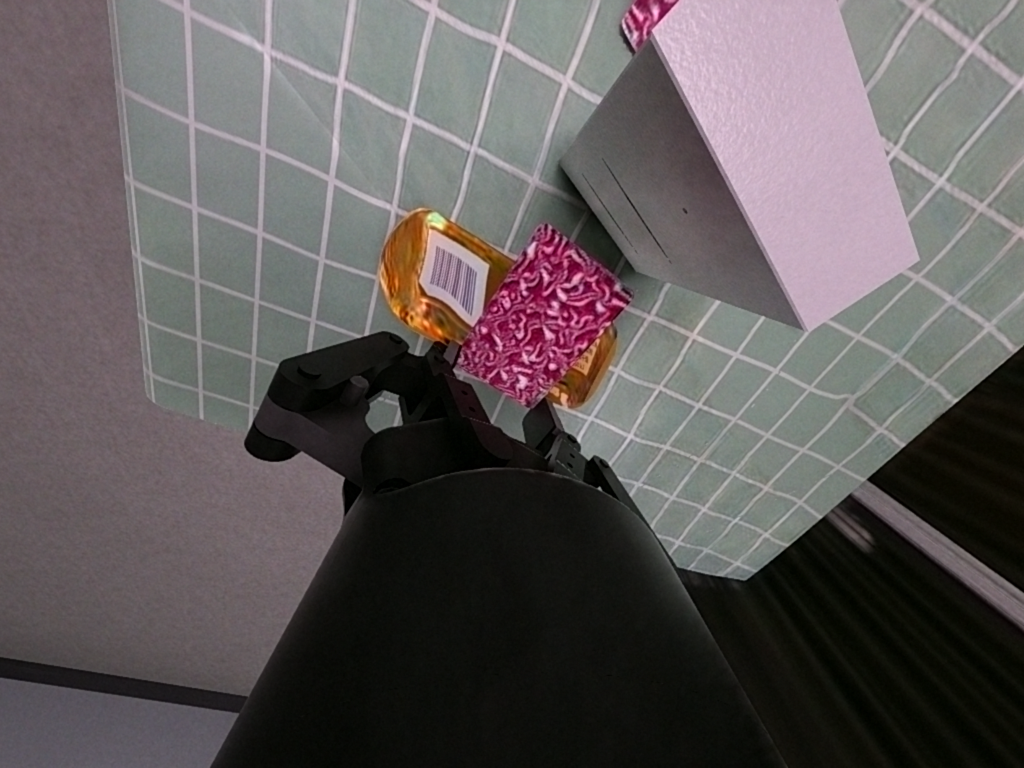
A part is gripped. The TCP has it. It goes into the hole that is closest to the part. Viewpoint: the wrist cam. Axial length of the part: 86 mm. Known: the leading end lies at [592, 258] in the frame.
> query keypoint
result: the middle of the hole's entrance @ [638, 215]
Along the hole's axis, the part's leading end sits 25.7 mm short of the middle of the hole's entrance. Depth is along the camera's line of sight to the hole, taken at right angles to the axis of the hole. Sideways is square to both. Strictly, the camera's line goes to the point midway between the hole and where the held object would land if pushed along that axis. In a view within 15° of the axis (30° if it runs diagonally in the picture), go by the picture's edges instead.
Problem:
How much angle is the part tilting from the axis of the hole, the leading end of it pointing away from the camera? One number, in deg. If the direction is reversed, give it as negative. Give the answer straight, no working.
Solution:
-10
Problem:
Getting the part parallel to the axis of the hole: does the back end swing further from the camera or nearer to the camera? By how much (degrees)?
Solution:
Nearer, 10 deg
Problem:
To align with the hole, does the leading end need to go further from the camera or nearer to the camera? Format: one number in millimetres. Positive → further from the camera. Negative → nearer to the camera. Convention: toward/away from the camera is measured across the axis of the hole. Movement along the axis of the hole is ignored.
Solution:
2
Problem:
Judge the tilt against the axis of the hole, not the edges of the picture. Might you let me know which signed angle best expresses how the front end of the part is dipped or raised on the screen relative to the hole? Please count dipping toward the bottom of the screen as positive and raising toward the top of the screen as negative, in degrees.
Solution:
-11°
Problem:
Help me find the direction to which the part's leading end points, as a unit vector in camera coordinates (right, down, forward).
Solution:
[0.55, -0.69, -0.47]
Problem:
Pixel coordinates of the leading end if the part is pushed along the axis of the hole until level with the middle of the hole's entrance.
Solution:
[640, 214]
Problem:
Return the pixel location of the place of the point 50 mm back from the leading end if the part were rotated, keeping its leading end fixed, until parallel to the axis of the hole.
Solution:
[512, 330]
